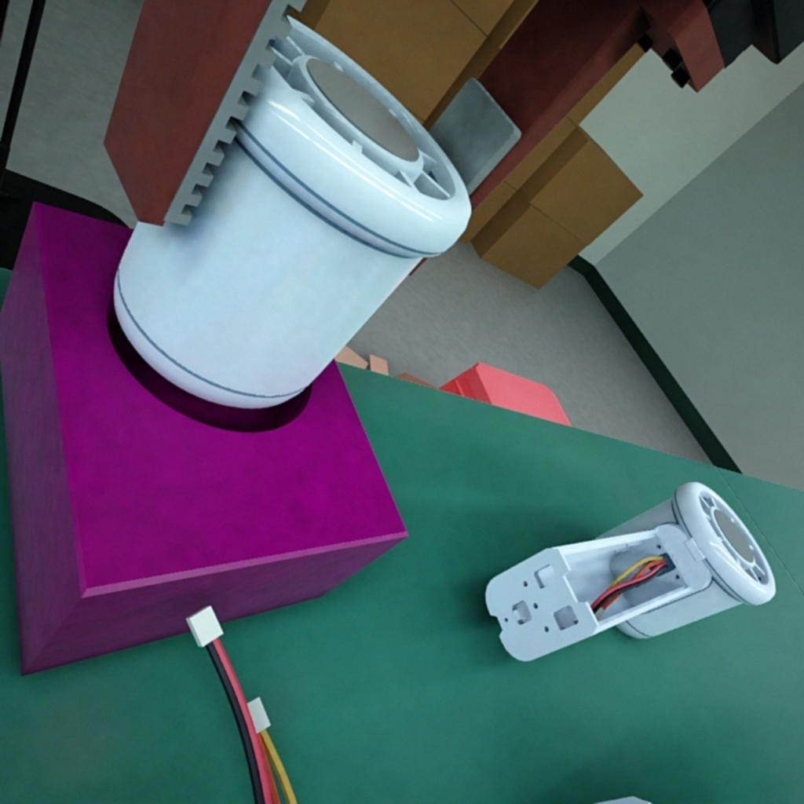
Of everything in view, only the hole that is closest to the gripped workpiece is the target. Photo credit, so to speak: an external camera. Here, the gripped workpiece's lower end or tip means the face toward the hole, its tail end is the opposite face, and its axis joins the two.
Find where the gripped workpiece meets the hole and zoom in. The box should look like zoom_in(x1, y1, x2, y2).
zoom_in(0, 90, 460, 550)
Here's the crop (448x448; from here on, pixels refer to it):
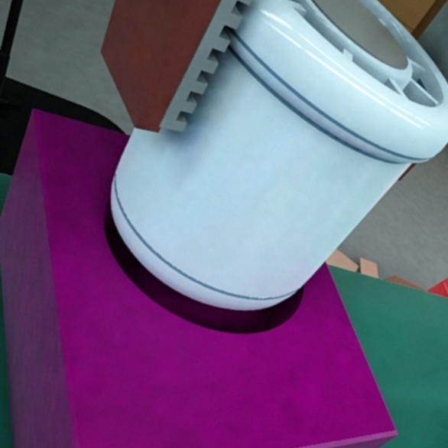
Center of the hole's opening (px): (215, 247)
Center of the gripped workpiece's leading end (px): (212, 236)
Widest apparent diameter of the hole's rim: 217 px
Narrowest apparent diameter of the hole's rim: 137 px
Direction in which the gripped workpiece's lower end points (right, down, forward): [-0.62, 0.57, 0.54]
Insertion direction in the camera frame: [-0.62, 0.57, 0.54]
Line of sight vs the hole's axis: 50°
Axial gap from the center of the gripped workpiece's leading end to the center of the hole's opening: 0.001 m
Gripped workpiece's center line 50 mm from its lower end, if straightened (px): (316, 77)
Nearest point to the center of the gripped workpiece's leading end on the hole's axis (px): (217, 244)

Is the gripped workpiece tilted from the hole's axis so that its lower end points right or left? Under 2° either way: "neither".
neither

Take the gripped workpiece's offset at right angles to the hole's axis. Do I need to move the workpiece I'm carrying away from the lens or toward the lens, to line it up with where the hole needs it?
I need to move it toward the lens.

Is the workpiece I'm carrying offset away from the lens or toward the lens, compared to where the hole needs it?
It's offset away from the lens.
